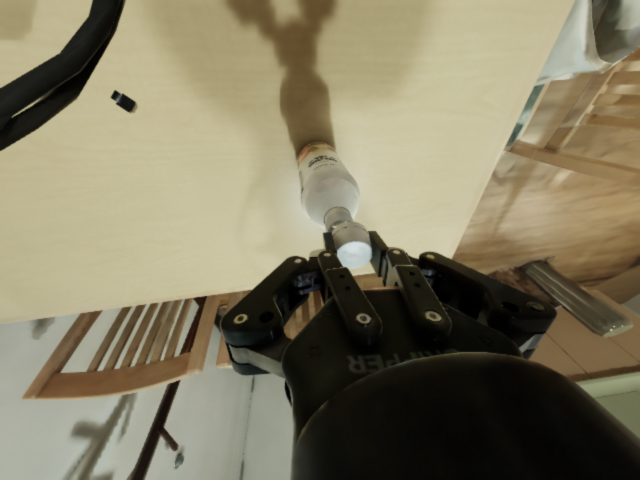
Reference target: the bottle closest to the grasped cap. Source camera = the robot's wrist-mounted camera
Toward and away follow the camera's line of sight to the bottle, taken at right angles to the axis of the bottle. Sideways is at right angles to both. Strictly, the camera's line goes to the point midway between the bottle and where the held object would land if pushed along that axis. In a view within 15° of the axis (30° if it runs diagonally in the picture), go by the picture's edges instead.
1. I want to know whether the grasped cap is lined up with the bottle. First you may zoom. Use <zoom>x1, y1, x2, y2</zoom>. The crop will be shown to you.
<zoom>290, 190, 390, 290</zoom>
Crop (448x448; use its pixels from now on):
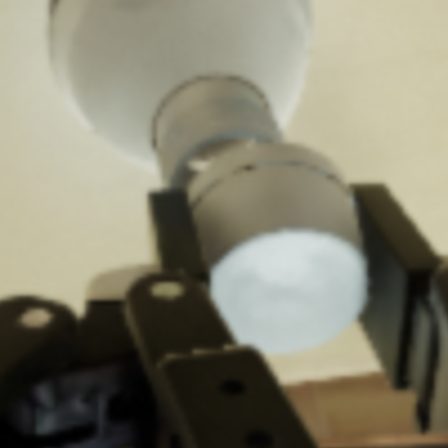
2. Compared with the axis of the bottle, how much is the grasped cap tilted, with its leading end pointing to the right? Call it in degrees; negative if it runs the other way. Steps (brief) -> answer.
Leading end at (264, 213)
20 mm back along its center line: (282, 283)
If it were straight, that would be at (290, 283)
The difference has a component of 8.3 px to the left
At about 5.86 px/mm, that's 8.3 / 5.86 = 1.4 mm
Its rear end leans asin(1.4 / 20) = 4° that way, so its leading end points to the right
Final answer: 4
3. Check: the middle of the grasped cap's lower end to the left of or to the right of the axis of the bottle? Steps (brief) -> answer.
Leading end at (264, 213), bottle at (231, 184)
Gap along the axis ≈ 11.8 mm
Pushed straight on, it lands at (250, 177)
Its miss has a component of 20.6 px to the right
Scale that way ≈ 5.02 px/mm
Offset = 20.6 / 5.02 = 4.1 mm
Final answer: Right
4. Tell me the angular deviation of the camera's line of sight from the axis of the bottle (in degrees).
38
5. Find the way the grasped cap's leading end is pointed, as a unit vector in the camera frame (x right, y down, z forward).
[-0.04, -0.62, 0.78]
